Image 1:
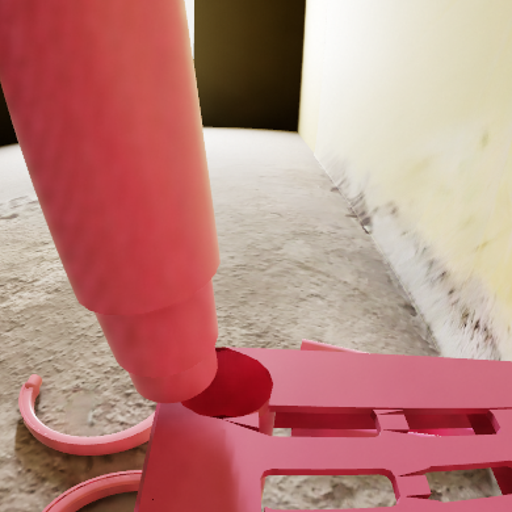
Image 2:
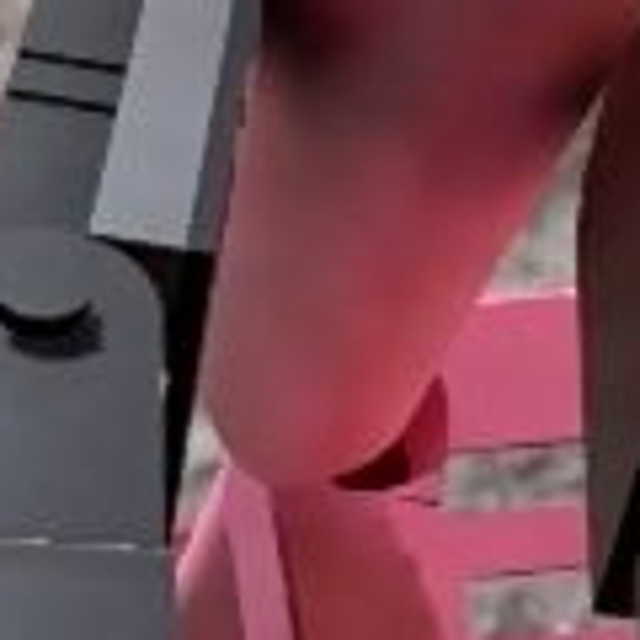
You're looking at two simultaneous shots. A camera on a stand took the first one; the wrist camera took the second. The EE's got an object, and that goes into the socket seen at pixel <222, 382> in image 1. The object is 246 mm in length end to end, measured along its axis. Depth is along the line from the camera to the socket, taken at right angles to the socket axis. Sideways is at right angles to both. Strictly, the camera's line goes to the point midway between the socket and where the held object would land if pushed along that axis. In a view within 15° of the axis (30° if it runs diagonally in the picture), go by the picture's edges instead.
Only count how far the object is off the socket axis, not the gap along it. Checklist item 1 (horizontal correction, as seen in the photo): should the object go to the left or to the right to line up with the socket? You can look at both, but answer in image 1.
Right

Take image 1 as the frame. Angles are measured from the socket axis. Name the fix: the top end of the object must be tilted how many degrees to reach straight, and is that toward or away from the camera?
6.6 degrees away from the camera

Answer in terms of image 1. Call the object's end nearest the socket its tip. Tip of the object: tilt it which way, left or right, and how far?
7.7° to the left
